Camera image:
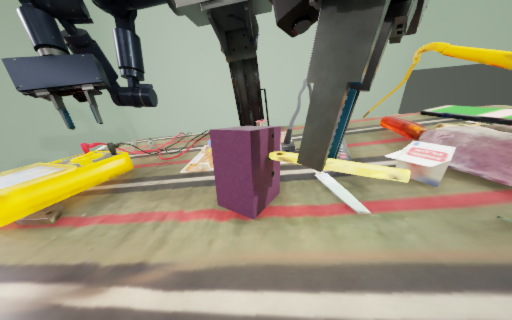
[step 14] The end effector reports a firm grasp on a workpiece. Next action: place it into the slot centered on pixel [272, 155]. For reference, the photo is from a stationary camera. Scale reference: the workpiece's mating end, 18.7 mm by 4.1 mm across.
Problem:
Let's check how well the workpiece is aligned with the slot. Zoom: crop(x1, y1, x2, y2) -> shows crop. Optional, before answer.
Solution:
crop(240, 100, 360, 220)
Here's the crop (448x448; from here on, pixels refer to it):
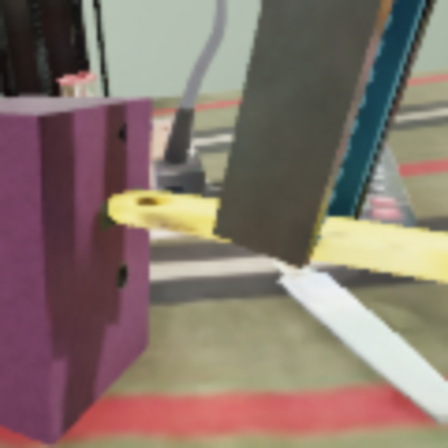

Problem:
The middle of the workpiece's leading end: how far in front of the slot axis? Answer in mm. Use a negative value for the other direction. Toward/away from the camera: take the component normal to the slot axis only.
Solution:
+7.7

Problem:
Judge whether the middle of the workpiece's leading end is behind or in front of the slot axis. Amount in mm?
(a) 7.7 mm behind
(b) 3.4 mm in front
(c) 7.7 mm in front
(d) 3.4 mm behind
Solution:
c

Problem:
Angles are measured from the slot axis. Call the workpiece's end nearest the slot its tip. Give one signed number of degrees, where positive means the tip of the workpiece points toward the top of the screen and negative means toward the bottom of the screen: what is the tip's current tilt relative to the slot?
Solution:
2

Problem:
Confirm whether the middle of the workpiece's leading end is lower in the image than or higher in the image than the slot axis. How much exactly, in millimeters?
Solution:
1.0 mm higher

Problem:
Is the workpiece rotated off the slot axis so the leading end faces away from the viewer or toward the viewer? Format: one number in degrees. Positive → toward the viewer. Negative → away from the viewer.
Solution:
-7

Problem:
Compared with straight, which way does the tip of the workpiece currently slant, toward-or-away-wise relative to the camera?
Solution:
Away from the camera

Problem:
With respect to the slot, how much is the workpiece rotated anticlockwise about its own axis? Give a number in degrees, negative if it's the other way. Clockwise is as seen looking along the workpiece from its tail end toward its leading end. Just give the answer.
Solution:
0

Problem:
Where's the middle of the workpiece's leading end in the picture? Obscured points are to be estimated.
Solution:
(115, 202)

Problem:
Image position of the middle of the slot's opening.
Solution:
(122, 207)

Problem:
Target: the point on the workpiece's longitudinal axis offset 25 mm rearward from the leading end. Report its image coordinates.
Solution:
(212, 218)

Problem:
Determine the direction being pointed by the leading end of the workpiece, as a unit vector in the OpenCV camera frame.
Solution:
[-0.77, -0.16, 0.62]

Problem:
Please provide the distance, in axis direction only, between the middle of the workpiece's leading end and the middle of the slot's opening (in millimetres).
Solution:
1.4

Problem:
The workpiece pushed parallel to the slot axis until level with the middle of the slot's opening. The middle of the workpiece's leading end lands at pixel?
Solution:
(109, 202)
